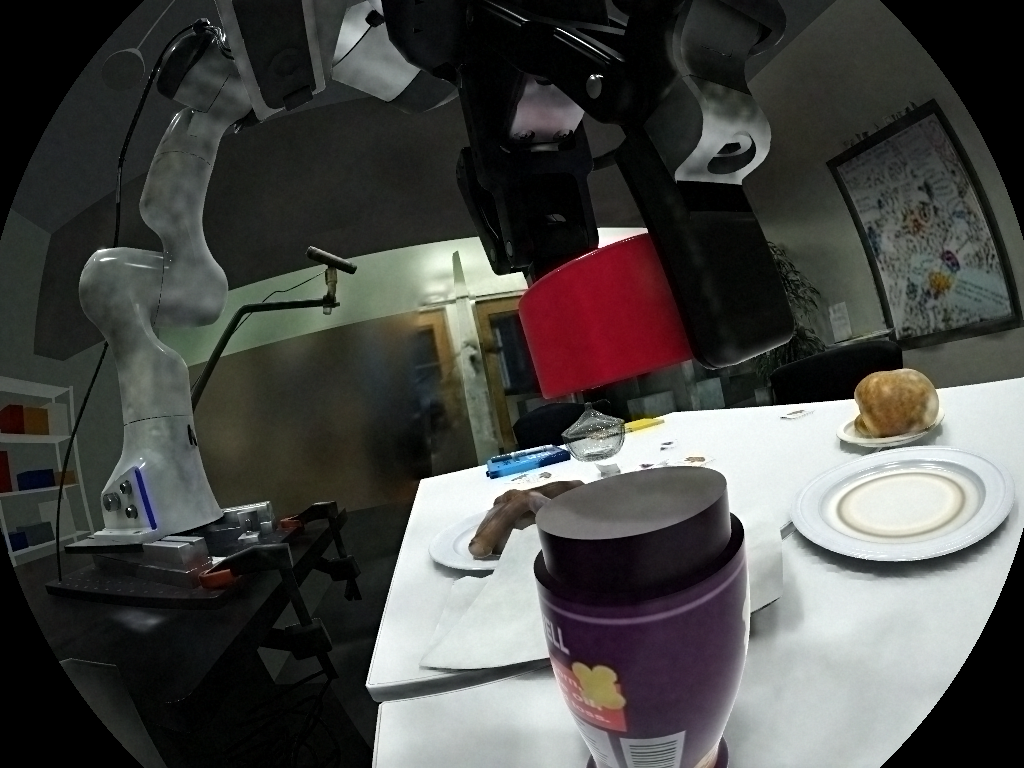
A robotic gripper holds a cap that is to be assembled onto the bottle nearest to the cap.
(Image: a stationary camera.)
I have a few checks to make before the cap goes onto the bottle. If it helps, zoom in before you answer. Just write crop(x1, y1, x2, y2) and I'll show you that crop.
crop(470, 90, 1000, 620)
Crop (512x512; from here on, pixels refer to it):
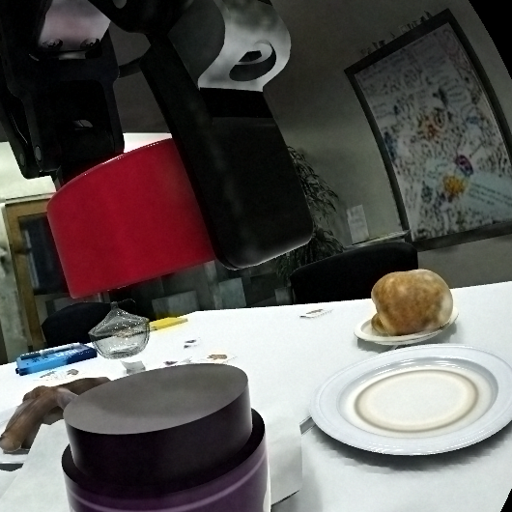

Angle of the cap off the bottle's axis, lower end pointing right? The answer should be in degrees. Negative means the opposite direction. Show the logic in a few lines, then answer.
Lower end at (180, 266)
20 mm back along its center line: (152, 180)
If it were straight, that would be at (156, 179)
The difference has a component of 4.3 px left
At about 4.38 px/mm, that's 4.3 / 4.38 = 1.0 mm
Its rear end leans asin(1.0 / 20) = 3° that way, so its lower end points right
Answer: +3

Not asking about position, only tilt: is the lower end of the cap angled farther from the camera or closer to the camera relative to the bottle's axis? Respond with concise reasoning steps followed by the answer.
If it were straight, the cap would be seen about 91° from end-on
It's seen about 89° from end-on
Its rear end leans 91 - 89 = 2° closer to the camera, so its lower end points farther from the camera
Answer: farther

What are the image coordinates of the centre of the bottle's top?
(154, 392)

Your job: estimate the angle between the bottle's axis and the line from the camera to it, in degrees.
72 degrees

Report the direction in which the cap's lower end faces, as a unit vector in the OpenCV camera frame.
[0.27, 0.96, -0.04]

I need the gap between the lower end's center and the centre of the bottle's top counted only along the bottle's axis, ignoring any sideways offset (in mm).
26.0 mm

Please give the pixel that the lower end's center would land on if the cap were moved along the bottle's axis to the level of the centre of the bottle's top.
(202, 380)

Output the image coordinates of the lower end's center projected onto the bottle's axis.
(131, 278)

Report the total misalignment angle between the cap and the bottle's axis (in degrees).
3 degrees
